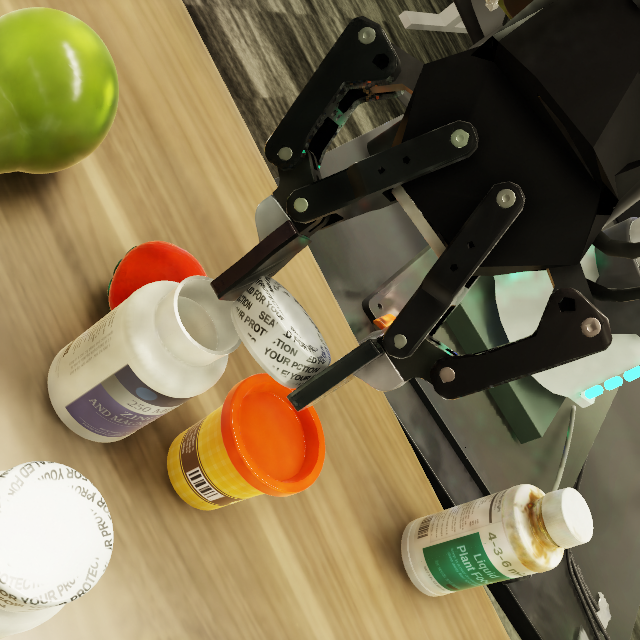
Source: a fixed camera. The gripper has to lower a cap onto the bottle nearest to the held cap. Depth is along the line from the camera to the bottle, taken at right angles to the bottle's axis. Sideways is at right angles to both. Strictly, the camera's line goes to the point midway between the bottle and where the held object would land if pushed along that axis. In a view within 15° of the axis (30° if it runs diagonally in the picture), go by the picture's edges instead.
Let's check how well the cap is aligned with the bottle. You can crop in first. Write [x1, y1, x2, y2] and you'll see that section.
[60, 230, 360, 530]
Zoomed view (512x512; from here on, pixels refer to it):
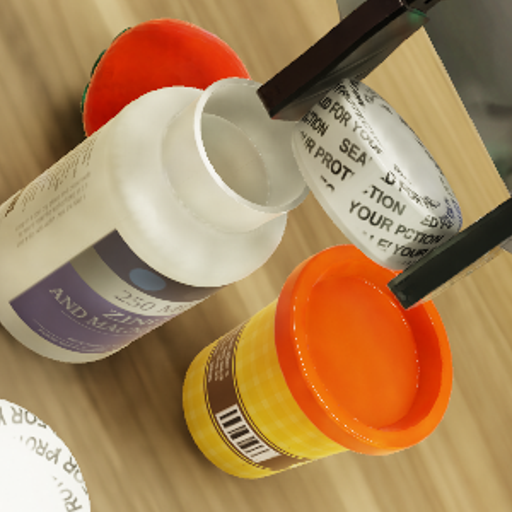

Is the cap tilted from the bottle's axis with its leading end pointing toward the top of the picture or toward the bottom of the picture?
Down

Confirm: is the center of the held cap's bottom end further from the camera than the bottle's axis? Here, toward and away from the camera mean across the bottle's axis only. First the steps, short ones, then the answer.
Leading end at (347, 201), bottle at (256, 144)
Gap along the axis ≈ 8.8 mm
Pushed straight on, it lands at (322, 216)
Its miss has a component of 16.2 px further from the camera
Scale that way ≈ 3.29 px/mm
Offset = 16.2 / 3.29 = 4.9 mm
Answer: Yes

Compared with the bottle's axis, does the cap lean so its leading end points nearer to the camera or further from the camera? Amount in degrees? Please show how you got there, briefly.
If it were straight, the cap would be seen about 47° from end-on
It's seen about 74° from end-on
Its rear end leans 74 - 47 = 27° further from the camera, so its leading end points nearer to the camera
Answer: 27° nearer
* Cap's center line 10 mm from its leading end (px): (383, 172)
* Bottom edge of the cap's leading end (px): (404, 271)
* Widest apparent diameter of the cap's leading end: 181 px
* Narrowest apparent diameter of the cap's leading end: 51 px
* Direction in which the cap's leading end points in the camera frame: [-0.77, 0.60, 0.21]
